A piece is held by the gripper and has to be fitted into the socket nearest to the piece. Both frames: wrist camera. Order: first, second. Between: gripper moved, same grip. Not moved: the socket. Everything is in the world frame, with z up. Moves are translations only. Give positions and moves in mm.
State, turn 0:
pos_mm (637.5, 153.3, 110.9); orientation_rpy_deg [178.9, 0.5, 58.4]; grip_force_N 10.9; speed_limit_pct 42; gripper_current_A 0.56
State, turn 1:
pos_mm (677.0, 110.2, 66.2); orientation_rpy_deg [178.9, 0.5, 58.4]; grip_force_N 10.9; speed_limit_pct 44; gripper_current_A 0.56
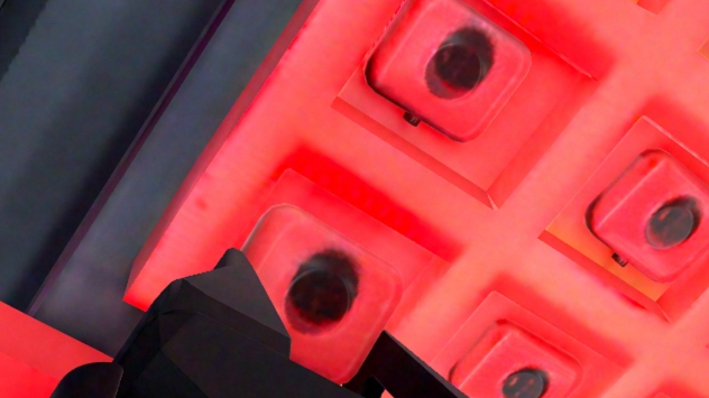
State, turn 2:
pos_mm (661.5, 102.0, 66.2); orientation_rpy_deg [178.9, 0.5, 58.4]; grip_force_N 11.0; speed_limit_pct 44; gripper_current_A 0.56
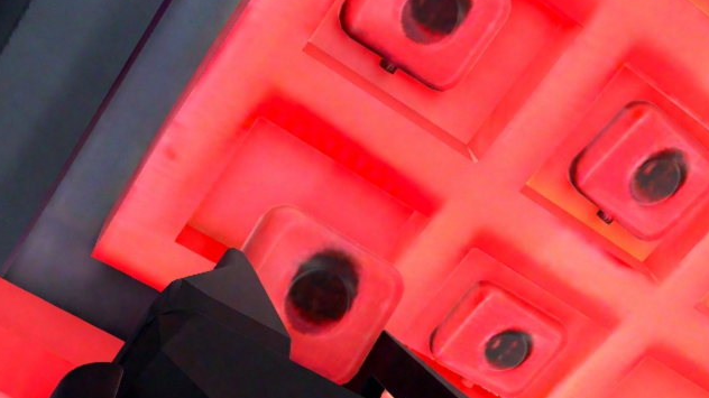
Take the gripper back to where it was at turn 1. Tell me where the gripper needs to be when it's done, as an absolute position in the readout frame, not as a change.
(677.0, 110.2, 66.2)

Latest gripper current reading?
0.56 A
